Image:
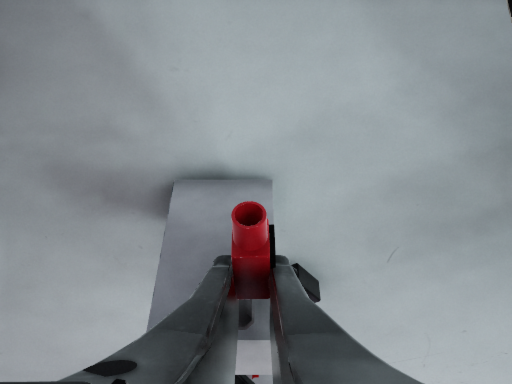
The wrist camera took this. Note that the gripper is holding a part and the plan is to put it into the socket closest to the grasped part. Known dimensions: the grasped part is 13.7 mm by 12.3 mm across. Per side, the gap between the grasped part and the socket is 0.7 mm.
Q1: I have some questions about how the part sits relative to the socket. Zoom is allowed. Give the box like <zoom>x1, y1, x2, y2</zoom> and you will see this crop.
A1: <zoom>180, 150, 390, 360</zoom>
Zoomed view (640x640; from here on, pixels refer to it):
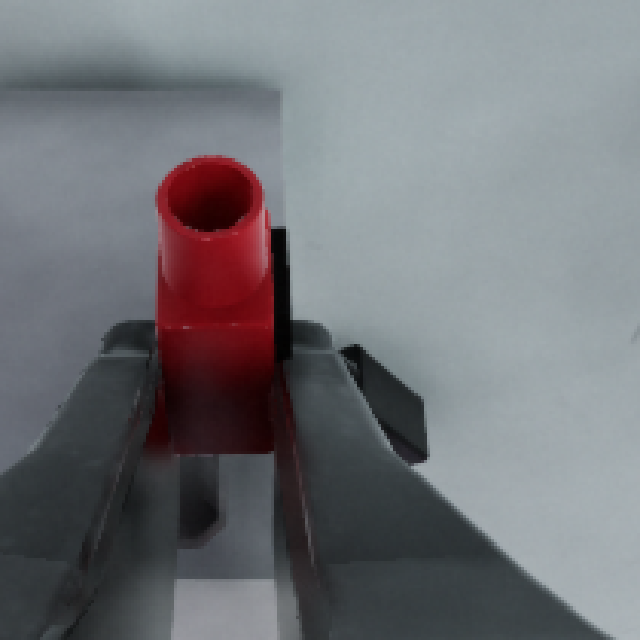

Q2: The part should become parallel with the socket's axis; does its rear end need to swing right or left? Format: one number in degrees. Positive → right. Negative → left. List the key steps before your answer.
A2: Leading end at [230, 395]
30 mm back along its center line: [220, 218]
If it were straight, that would be at [226, 214]
The difference has a component of 6.1 px left
At about 11.51 px/mm, that's 6.1 / 11.51 = 0.5 mm
Its rear end leans asin(0.5 / 30) = 1° that way, so its leading end points right
Answer: 1

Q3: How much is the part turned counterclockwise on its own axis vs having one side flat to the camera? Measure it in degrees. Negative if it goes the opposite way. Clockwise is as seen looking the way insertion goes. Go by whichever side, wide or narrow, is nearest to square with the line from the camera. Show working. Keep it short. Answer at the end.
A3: Across its leading end, its midline runs from [170, 397] to [290, 394]
Square to the camera, that would run from [170, 399] to [290, 392]
So it's rolled about 2° clockwise
Answer: -2

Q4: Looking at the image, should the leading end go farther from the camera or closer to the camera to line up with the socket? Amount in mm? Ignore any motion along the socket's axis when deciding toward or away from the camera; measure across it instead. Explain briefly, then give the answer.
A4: Leading end at [230, 395], socket at [159, 477]
Gap along the axis ≈ 19.9 mm
Pushed straight in, it lands at [232, 487]
Its miss has a component of 15.6 px closer to the camera
Scale that way ≈ 8.01 px/mm
Offset = 15.6 / 8.01 = 1.9 mm
Answer: Farther, 1.9 mm
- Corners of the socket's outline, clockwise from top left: [104, 418], [220, 419], [218, 539], [94, 538]
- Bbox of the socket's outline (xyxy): [94, 418, 220, 539]
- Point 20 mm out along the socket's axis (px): [149, 384]
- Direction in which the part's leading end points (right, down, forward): [0.03, 0.66, 0.75]
